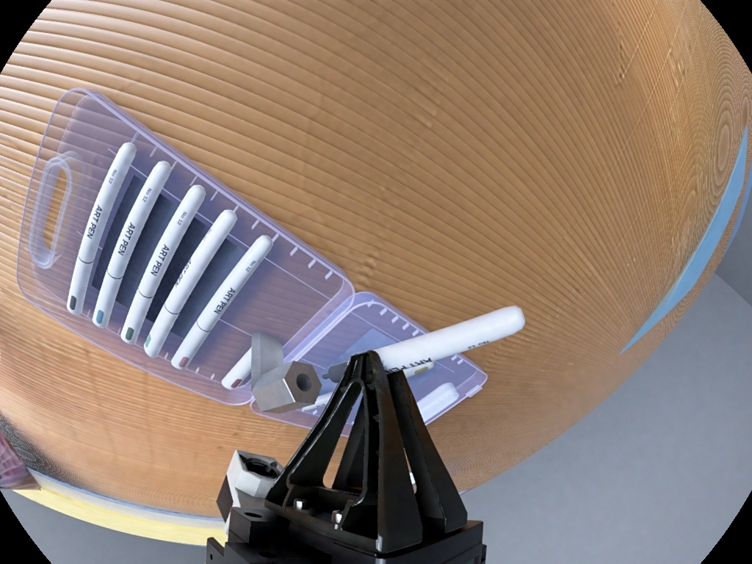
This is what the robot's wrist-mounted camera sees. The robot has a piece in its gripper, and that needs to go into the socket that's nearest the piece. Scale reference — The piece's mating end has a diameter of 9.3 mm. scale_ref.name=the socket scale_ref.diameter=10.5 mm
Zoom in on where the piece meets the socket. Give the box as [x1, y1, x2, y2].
[250, 330, 350, 430]
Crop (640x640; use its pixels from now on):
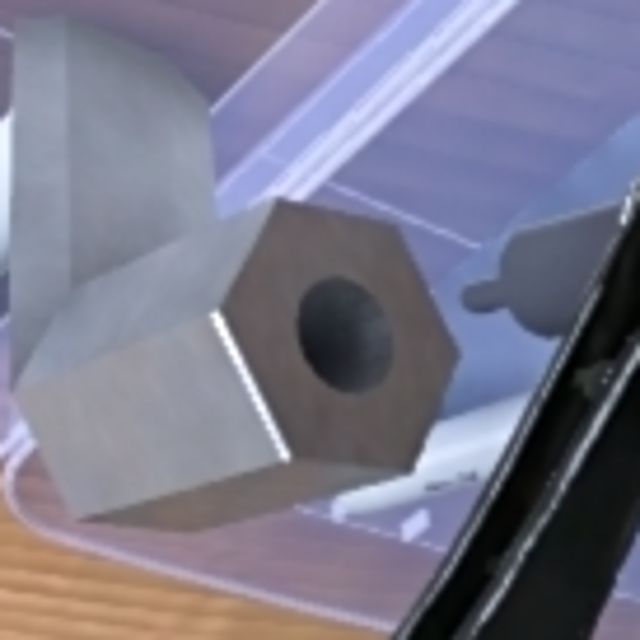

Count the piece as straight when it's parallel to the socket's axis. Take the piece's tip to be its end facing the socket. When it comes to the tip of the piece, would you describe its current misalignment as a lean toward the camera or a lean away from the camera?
Away

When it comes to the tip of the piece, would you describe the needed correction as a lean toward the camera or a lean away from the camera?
Toward

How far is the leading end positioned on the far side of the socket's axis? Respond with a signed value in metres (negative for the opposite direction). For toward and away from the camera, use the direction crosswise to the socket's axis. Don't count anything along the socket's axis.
0.0020

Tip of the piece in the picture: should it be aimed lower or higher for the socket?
lower

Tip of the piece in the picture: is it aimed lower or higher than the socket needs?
higher

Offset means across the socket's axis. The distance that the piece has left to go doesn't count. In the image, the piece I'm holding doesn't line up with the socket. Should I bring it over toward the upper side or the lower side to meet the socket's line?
upper

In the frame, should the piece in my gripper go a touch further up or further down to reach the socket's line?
up
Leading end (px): [465, 300]
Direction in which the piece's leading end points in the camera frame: [-0.76, 0.36, 0.55]
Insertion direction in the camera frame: [-0.76, 0.45, 0.47]
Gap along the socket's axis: 0.0133 m
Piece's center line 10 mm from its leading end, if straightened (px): [548, 268]
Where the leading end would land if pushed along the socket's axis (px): [365, 337]
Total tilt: 6°
